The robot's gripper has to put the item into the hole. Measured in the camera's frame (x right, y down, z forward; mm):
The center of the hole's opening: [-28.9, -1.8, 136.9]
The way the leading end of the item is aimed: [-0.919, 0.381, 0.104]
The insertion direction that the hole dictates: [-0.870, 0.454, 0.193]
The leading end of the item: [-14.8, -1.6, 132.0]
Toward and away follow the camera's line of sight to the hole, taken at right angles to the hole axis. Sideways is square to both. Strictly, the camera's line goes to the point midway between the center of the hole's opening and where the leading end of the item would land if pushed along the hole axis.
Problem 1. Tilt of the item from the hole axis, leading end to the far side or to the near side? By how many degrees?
5° to the near side
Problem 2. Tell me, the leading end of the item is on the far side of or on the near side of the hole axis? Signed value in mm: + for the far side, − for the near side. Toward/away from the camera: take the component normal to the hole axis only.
-3
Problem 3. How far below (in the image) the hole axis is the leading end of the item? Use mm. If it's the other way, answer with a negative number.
6
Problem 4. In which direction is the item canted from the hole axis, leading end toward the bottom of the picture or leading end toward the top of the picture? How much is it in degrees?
5° up
